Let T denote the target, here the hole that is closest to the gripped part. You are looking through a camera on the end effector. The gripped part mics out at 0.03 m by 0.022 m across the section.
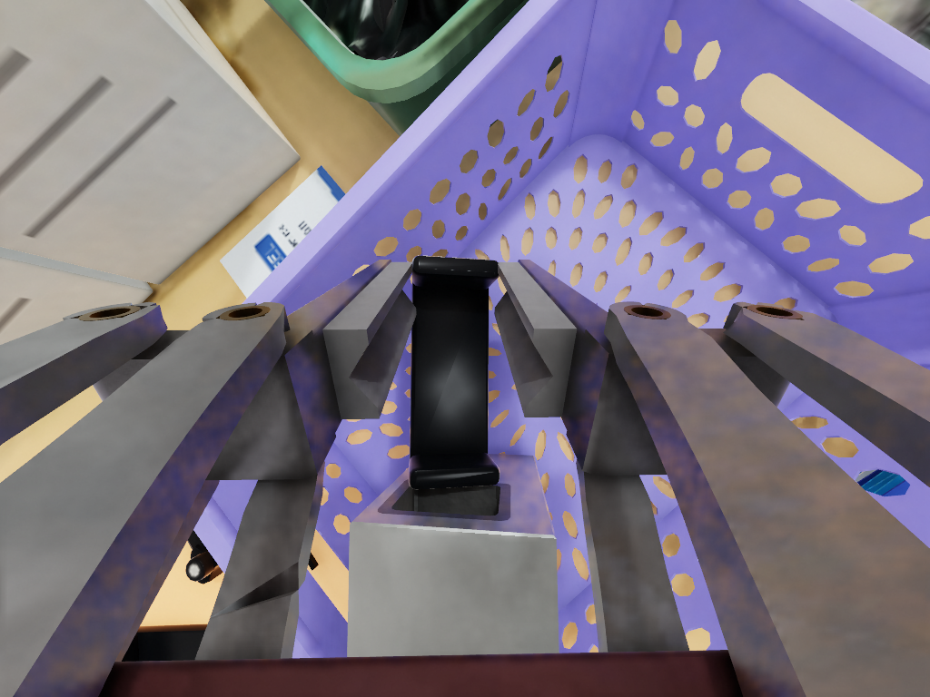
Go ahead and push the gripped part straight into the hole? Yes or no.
No. Turn the gripped part 17 degrees clockwise, as seen from its tail end. Move the gripped part 0.6 mm left and 13.4 mm closer to the camera. Then slide it straight in.

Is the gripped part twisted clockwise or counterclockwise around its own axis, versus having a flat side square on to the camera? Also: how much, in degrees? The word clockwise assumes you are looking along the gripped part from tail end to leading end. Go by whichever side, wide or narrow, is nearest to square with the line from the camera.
Counterclockwise, 7 degrees

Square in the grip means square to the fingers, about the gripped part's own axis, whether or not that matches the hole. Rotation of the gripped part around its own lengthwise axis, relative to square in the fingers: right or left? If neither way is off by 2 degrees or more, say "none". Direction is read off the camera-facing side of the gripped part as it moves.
Right

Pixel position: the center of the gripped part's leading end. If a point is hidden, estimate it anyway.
(451, 477)

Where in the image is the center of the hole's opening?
(449, 496)

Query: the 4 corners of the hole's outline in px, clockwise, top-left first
(413, 481), (500, 485), (498, 516), (389, 509)

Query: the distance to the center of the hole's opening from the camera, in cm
10.9 cm

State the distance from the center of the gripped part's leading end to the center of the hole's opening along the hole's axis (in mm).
1.3 mm

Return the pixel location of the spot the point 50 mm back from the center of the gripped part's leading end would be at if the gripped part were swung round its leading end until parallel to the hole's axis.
(451, 336)

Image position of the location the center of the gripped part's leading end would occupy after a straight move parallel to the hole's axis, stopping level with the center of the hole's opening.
(451, 481)
